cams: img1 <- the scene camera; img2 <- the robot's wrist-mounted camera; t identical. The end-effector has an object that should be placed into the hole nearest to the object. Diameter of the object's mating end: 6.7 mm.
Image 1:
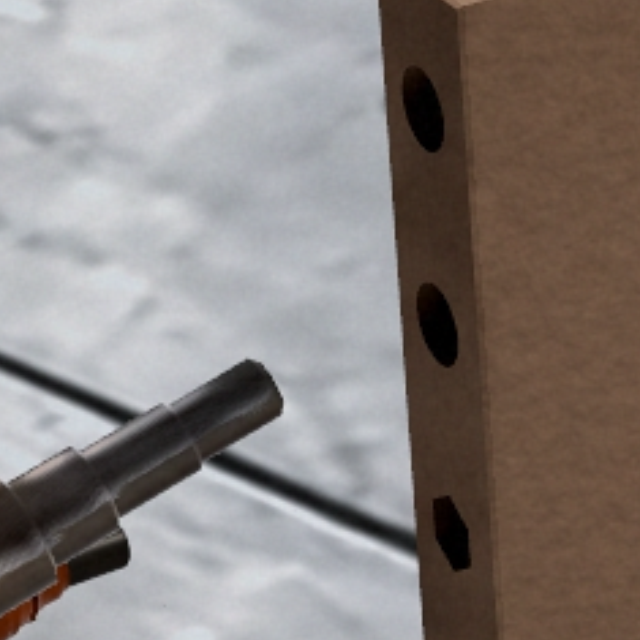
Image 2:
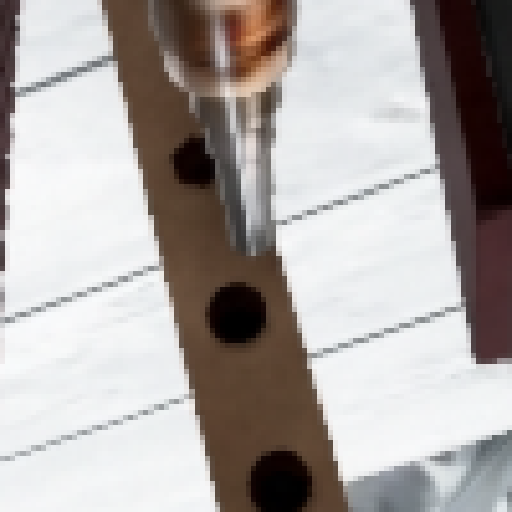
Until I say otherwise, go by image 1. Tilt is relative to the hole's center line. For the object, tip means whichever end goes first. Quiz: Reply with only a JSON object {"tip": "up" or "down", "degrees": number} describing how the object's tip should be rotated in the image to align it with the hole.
{"tip": "down", "degrees": 14}
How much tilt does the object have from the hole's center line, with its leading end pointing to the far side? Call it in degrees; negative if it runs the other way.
-12
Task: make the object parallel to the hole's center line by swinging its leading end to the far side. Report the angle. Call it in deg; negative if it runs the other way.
12
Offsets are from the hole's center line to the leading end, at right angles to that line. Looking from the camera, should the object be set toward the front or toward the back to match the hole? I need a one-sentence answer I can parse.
It should be set toward the front.
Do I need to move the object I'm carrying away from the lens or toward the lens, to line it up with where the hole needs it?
I need to move it toward the lens.
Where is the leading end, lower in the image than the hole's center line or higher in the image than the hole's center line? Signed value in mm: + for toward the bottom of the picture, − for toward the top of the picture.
0.8
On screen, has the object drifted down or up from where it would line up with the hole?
Down
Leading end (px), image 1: [270, 383]
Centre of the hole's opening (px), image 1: [437, 324]
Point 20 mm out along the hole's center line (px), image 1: [229, 385]
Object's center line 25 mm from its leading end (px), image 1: [21, 531]
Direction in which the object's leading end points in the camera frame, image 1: [0.83, -0.50, 0.23]
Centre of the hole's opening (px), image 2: [236, 313]
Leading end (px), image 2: [253, 239]
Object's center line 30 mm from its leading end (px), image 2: [231, 63]
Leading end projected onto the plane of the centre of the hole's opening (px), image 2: [259, 281]
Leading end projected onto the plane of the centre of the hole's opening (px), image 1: [419, 339]
